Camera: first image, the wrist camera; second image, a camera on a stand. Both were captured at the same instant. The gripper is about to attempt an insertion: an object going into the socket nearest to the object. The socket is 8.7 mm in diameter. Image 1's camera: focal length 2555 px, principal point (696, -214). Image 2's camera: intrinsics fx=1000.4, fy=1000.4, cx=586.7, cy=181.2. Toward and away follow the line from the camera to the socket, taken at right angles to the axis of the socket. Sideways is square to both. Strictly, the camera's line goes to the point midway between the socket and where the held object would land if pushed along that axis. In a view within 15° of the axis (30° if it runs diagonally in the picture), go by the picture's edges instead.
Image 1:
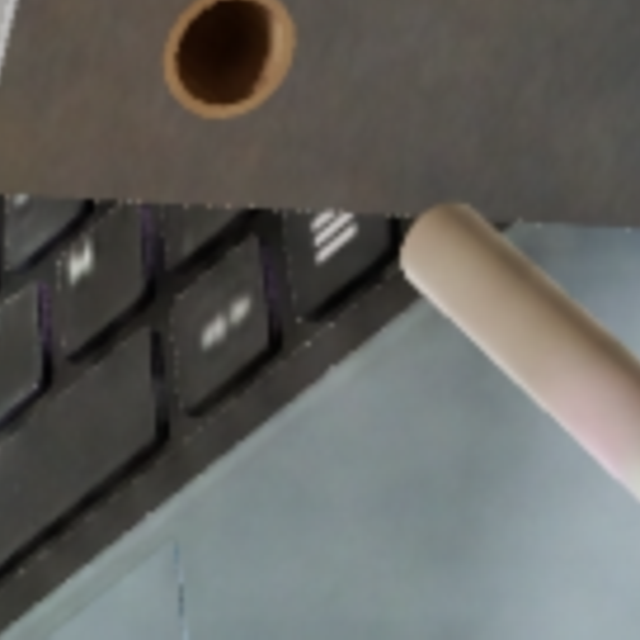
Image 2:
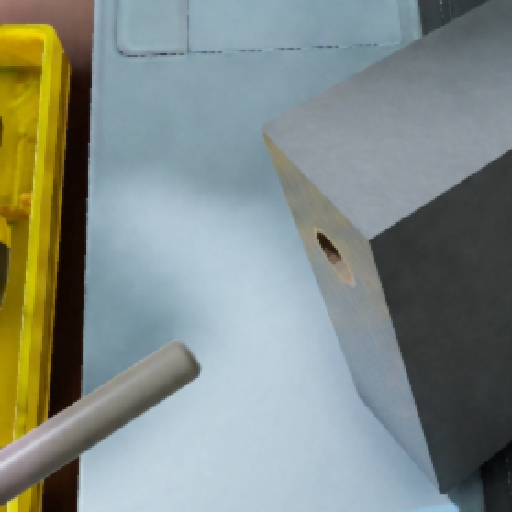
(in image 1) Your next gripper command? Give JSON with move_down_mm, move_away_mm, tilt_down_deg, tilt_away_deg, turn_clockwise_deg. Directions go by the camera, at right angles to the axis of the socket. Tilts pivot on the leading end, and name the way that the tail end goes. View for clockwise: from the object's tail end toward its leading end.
{"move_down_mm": 0.0, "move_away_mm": -8.7, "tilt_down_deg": 0, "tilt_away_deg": -7, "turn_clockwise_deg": 0}
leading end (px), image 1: (433, 236)
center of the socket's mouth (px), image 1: (230, 52)
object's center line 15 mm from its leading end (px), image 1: (550, 345)
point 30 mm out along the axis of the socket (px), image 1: (405, 210)
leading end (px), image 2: (192, 354)
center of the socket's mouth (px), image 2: (334, 257)
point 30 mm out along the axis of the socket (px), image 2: (143, 378)
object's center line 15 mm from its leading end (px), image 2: (95, 417)
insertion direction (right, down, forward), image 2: [0.74, -0.51, 0.44]
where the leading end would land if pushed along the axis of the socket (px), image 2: (327, 268)
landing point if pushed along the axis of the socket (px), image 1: (301, 116)
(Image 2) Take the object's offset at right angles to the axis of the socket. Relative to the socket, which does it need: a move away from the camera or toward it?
toward
